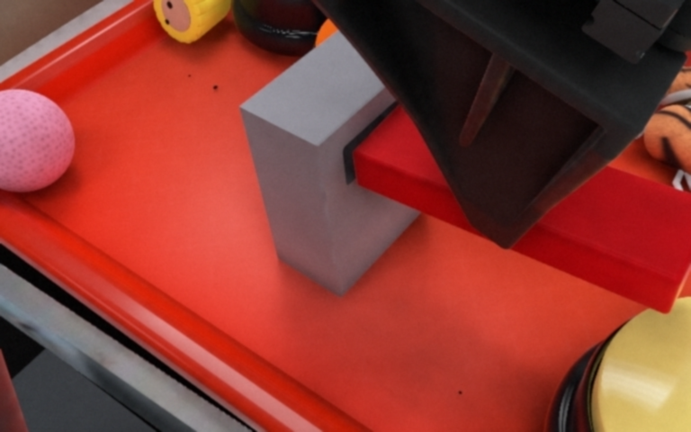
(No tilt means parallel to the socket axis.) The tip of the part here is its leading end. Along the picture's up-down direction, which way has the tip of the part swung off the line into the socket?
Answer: Downward

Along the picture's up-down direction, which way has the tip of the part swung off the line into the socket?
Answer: Downward
